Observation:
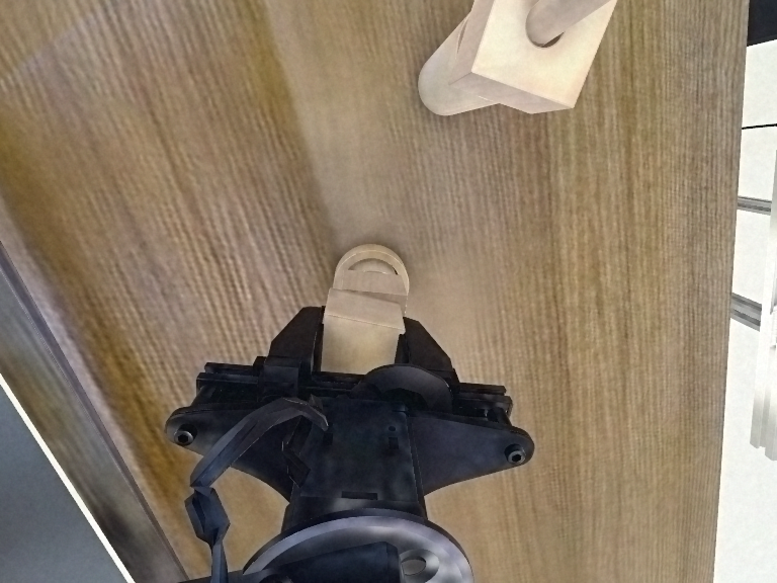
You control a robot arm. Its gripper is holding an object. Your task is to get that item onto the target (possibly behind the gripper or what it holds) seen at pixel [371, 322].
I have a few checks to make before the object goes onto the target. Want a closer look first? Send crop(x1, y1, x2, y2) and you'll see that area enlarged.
crop(250, 220, 450, 420)
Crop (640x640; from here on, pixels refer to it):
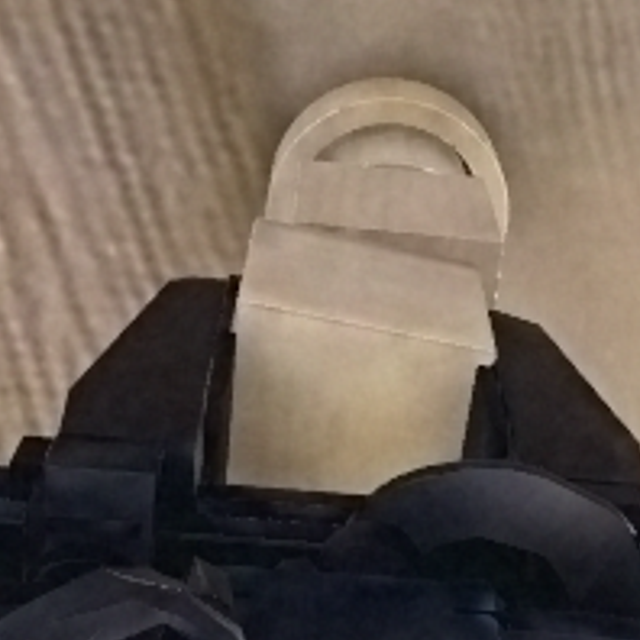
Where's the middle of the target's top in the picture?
(387, 329)
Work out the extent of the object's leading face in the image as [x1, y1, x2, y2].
[214, 214, 478, 448]
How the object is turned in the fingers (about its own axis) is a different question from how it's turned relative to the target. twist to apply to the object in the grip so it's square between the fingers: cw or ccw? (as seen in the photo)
ccw
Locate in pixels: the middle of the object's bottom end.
(344, 335)
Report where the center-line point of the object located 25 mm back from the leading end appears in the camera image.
(342, 419)
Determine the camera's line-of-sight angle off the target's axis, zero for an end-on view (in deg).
24°
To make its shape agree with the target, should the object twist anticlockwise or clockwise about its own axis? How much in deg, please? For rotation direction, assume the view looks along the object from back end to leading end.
anticlockwise, 7°
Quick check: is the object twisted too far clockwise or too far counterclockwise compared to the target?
clockwise
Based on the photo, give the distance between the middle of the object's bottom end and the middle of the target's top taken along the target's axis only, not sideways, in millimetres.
2.3 mm
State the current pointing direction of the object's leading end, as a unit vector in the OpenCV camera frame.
[-0.06, -0.33, 0.94]
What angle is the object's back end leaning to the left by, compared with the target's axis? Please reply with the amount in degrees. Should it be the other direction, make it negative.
1
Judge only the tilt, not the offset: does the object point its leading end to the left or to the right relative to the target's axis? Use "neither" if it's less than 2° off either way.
neither
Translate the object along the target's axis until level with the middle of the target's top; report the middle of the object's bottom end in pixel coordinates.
(344, 329)
